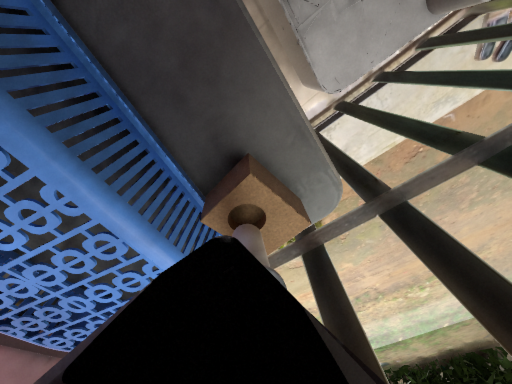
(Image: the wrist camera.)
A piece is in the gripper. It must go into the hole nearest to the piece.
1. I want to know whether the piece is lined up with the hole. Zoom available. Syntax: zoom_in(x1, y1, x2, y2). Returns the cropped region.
zoom_in(190, 200, 290, 300)
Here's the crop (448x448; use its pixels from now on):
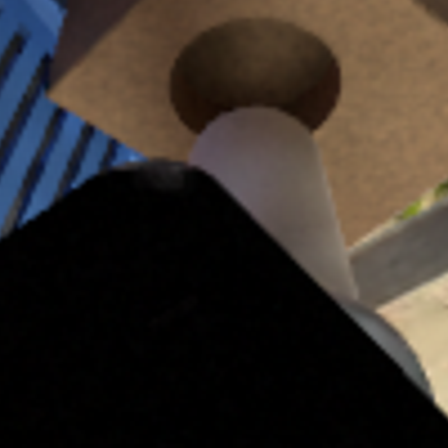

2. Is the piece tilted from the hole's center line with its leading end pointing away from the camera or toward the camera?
Away

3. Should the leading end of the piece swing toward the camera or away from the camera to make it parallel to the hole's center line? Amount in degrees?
Toward, 24 deg

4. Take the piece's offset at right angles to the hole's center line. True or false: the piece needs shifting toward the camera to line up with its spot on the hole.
True

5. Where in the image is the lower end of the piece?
(255, 170)

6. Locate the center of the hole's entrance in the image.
(255, 87)

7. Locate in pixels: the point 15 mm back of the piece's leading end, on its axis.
(257, 208)

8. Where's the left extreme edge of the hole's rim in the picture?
(168, 92)

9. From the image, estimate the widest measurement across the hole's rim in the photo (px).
173 px

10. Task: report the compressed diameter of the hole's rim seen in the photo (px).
132 px

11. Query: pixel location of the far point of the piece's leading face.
(258, 233)

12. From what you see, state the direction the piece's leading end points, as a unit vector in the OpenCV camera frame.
[-0.06, -0.14, 0.99]

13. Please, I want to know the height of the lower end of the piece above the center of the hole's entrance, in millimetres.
6 mm

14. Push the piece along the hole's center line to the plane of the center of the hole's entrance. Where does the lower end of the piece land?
(254, 144)

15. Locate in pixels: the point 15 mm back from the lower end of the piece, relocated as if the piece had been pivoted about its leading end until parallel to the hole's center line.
(258, 243)
